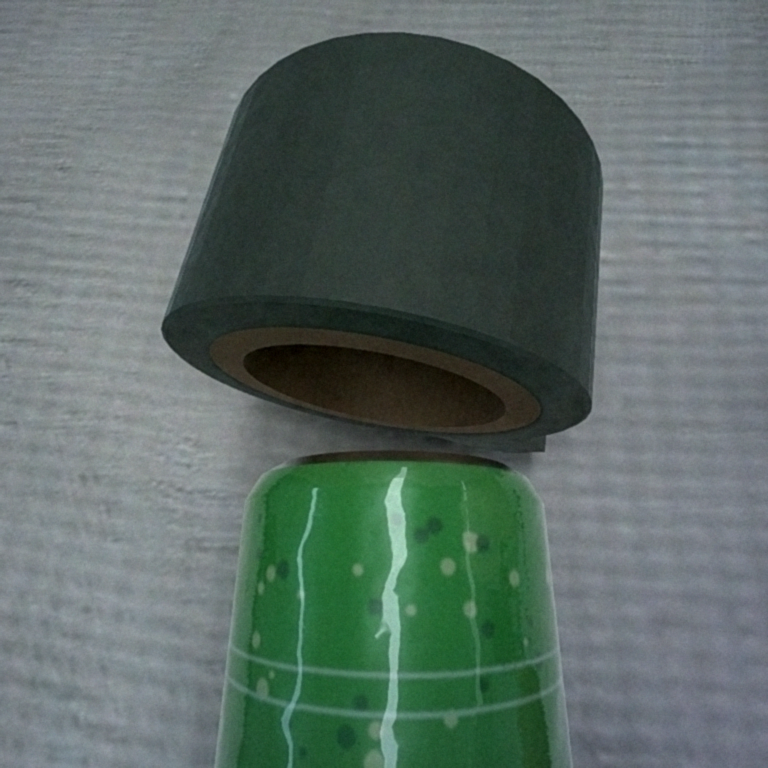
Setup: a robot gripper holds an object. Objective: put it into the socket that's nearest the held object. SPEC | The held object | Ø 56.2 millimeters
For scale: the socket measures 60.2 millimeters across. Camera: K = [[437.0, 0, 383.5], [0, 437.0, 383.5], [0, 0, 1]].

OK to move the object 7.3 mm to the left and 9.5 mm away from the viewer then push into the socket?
No. Tilt the object's tail end 9 degrees to the left and 4 degrees away from the viewer, pivoting on its leading end. Then make that move, and push it straight in.
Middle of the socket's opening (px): (373, 395)
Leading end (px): (393, 472)
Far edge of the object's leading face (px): (388, 486)
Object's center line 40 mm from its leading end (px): (392, 707)
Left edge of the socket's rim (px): (247, 372)
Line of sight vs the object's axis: 82 degrees
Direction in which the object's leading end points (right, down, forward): [0.01, -0.94, 0.34]
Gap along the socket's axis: 17.4 mm
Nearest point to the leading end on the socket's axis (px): (359, 469)
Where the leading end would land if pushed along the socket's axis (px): (407, 390)
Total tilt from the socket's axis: 10 degrees
